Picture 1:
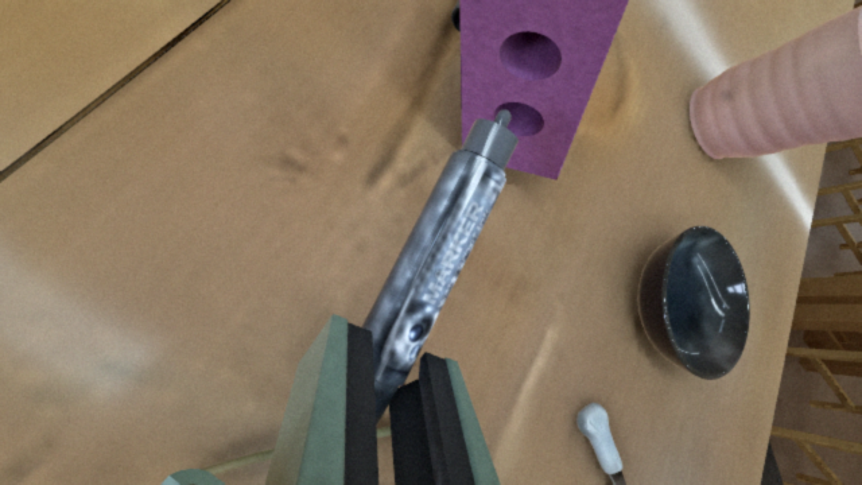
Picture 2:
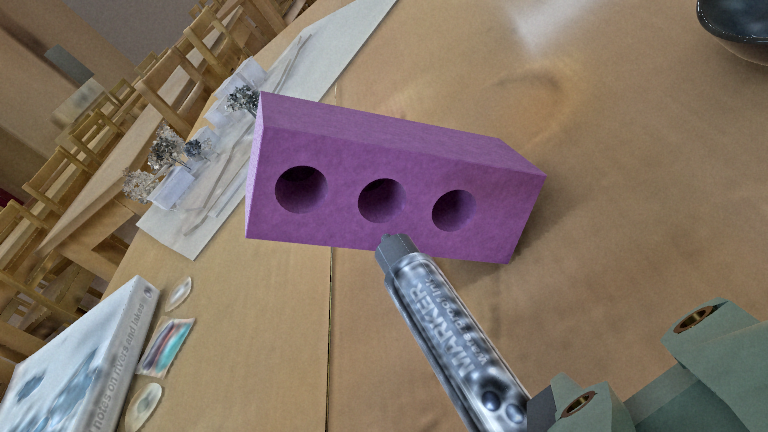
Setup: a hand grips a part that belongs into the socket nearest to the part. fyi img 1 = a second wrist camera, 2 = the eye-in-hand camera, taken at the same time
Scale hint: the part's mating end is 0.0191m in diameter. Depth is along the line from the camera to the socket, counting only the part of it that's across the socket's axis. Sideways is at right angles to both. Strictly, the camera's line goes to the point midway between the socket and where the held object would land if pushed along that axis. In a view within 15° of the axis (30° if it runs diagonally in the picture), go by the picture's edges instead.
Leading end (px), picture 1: (507, 110)
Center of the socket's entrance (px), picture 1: (529, 57)
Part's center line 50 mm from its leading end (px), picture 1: (433, 255)
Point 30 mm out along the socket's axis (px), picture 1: (506, 128)
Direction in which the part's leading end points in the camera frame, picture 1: [0.45, -0.89, 0.03]
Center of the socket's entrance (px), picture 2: (382, 201)
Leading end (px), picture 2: (384, 235)
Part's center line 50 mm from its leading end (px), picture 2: (454, 344)
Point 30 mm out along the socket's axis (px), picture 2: (401, 237)
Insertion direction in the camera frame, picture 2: [-0.24, -0.48, 0.85]
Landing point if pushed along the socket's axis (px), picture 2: (368, 201)
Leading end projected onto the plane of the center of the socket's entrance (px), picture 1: (530, 42)

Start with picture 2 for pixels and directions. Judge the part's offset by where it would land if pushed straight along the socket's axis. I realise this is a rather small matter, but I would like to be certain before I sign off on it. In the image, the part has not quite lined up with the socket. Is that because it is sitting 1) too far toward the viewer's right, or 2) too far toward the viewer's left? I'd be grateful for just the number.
2

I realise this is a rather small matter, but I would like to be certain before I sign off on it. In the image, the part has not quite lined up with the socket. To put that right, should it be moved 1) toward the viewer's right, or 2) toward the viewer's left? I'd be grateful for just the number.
1

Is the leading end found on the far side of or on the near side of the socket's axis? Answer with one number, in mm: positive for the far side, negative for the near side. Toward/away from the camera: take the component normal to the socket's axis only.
-3.1

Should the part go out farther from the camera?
Yes

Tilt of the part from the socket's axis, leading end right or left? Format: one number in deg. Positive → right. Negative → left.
-6

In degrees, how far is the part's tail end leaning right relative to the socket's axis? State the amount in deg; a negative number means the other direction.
6

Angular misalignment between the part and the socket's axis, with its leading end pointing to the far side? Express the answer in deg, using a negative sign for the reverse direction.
-17

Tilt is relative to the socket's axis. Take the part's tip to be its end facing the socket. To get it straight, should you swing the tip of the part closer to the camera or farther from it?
farther
